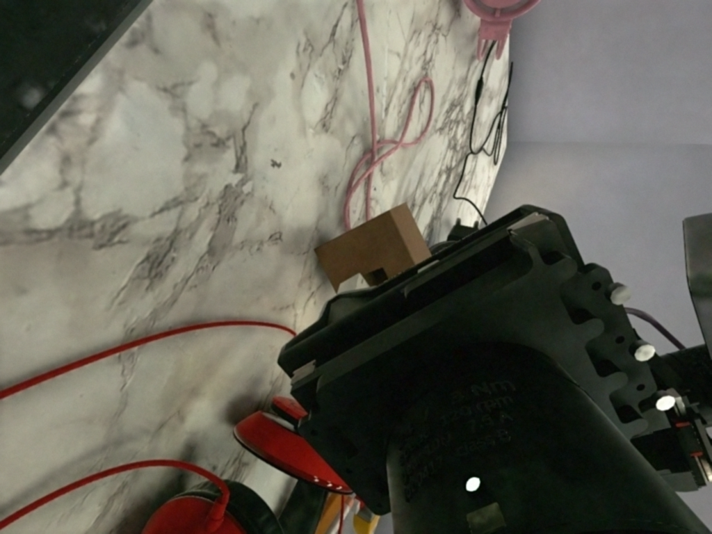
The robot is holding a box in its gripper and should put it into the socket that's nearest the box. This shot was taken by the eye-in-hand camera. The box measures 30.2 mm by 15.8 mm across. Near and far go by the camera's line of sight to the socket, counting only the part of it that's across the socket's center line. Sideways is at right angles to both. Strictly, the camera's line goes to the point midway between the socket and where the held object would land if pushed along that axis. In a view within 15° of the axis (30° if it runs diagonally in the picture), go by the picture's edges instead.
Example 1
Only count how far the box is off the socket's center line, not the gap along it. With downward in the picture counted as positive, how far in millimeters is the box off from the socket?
-7.5 mm

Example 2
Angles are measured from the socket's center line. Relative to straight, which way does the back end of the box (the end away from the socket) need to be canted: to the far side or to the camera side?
Far side

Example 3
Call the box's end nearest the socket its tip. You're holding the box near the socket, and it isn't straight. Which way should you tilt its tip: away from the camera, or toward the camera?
toward

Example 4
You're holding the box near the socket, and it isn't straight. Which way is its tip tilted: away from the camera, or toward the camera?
away

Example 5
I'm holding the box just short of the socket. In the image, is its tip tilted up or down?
Up

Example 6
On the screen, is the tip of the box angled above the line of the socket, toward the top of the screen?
Yes
